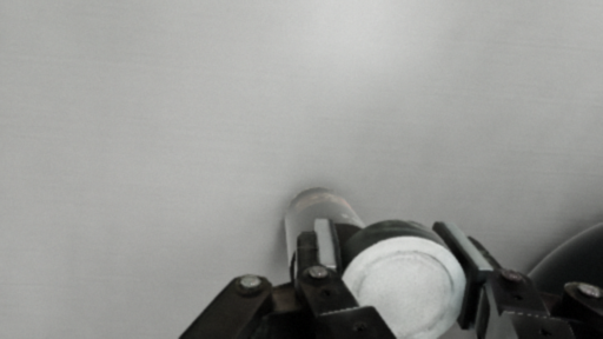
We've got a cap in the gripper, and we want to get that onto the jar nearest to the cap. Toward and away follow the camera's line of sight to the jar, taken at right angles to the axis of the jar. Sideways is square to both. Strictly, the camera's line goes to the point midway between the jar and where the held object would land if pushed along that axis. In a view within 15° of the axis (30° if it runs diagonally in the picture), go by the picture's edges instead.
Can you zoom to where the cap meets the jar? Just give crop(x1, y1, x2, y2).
crop(190, 39, 490, 339)
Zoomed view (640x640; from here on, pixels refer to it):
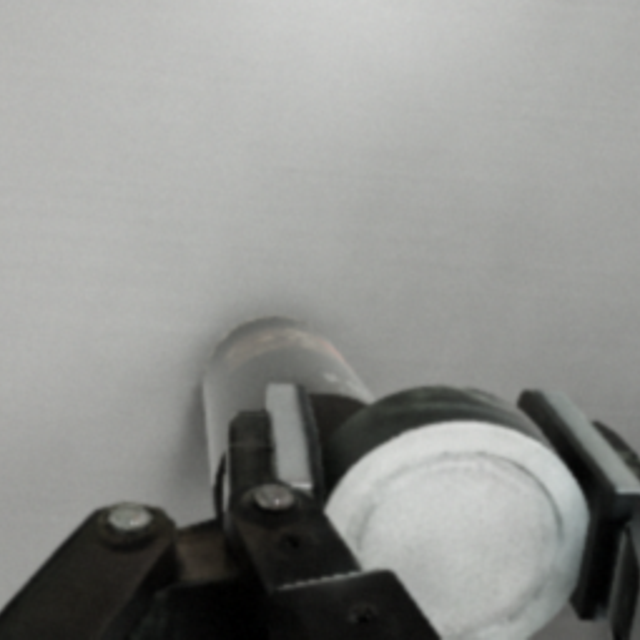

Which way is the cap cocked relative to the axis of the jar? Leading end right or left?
Right

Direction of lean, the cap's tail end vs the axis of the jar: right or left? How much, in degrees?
Left, 6°

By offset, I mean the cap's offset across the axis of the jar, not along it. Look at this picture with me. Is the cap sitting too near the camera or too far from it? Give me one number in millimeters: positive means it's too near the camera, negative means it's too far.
+3.3 mm

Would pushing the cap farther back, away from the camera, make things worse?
No

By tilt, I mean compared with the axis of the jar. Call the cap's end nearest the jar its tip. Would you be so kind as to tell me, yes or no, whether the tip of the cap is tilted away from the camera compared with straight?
No

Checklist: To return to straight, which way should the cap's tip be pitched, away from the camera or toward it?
The tip should be pitched 9° away from the camera.
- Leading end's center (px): (431, 502)
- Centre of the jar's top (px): (317, 494)
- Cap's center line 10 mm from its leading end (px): (447, 539)
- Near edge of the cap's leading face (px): (376, 400)
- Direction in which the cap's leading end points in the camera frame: [-0.04, -0.32, 0.95]
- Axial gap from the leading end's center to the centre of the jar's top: 33.2 mm
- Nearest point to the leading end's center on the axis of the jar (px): (347, 570)
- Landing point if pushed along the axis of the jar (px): (386, 439)
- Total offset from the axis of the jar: 17.0 mm
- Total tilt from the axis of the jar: 11°
